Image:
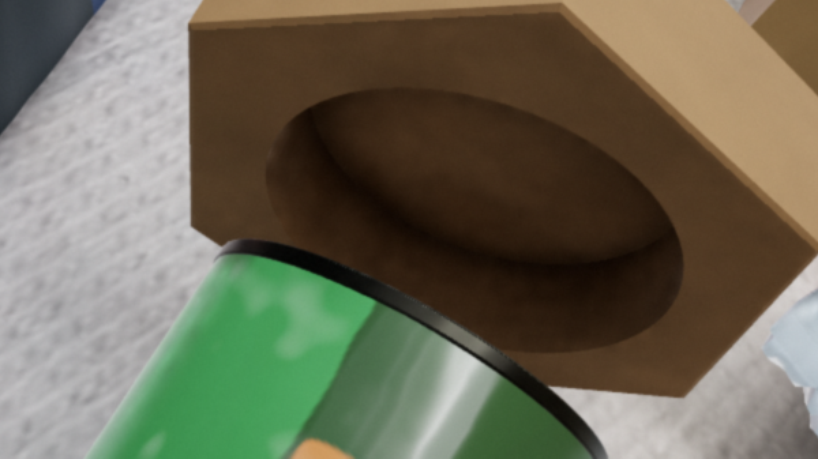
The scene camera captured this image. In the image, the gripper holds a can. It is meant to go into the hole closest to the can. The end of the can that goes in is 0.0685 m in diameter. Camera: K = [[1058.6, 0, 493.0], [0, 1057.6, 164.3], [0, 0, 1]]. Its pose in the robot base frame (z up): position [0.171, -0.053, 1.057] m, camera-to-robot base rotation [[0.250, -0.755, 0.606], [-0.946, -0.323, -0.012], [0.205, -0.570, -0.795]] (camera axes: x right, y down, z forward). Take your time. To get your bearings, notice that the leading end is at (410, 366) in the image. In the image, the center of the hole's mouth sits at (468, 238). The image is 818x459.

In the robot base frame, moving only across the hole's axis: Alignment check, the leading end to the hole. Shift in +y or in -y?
-y
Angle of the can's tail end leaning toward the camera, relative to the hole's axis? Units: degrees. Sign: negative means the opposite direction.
-12.3
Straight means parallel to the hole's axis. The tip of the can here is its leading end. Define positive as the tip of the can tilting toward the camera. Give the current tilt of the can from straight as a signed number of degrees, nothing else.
12.3
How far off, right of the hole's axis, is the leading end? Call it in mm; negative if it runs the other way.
-2
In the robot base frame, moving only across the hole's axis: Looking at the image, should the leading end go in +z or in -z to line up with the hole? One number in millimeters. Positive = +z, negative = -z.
-2
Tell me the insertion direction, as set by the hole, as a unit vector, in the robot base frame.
[1.00, 0.00, 0.00]
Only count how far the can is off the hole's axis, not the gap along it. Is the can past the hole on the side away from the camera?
No
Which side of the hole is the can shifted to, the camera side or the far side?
The camera side, 2 mm.
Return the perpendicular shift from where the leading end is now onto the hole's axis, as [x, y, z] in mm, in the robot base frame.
[0.0, -2.4, -2.4]
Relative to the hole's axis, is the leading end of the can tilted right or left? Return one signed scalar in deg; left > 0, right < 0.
-11.1
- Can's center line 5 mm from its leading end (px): (393, 394)
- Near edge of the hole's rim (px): (514, 106)
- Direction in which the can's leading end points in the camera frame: [0.46, -0.78, 0.42]
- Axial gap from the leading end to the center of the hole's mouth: 28 mm
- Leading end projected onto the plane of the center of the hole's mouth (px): (457, 227)
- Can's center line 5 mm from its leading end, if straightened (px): (400, 394)
